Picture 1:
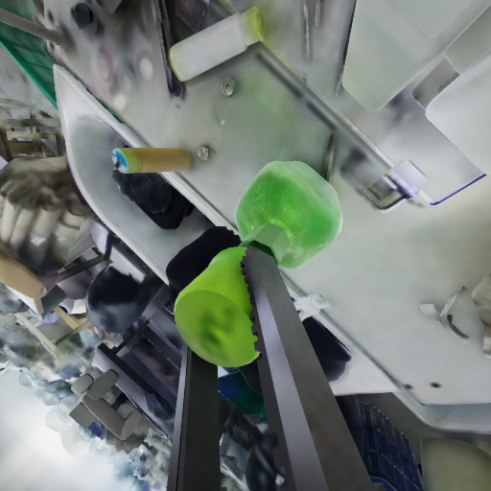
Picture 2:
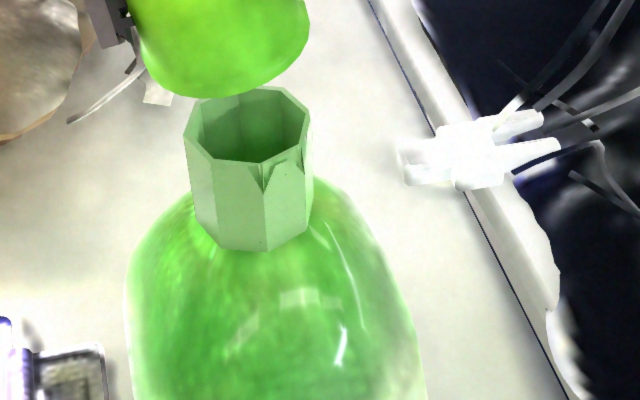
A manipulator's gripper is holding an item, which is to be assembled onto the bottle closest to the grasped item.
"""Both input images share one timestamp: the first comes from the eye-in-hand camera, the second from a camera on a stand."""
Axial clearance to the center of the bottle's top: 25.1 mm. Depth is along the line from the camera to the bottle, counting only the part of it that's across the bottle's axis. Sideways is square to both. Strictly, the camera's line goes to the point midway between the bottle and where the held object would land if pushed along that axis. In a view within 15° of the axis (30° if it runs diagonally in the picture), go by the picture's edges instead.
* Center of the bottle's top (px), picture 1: (255, 260)
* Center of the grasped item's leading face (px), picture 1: (241, 281)
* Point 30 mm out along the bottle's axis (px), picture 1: (234, 290)
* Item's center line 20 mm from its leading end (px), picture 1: (223, 305)
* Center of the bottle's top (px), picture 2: (248, 123)
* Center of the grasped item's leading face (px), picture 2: (226, 39)
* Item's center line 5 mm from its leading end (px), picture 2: (221, 21)
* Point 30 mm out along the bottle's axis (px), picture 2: (237, 17)
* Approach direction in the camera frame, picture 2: [0.02, 0.70, 0.72]
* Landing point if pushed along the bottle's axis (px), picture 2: (236, 126)
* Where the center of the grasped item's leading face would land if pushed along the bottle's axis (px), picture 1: (258, 257)
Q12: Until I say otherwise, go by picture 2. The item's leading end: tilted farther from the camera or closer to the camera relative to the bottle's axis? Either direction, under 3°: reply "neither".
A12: Farther
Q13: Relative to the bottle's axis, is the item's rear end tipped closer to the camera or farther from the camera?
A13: Closer
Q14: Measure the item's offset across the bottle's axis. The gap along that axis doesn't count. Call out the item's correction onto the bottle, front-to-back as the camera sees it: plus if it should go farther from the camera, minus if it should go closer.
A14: +0.7 mm
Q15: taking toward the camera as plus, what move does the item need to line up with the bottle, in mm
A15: -0.7 mm
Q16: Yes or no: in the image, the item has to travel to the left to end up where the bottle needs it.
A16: No
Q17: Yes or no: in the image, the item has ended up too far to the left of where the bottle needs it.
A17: Yes
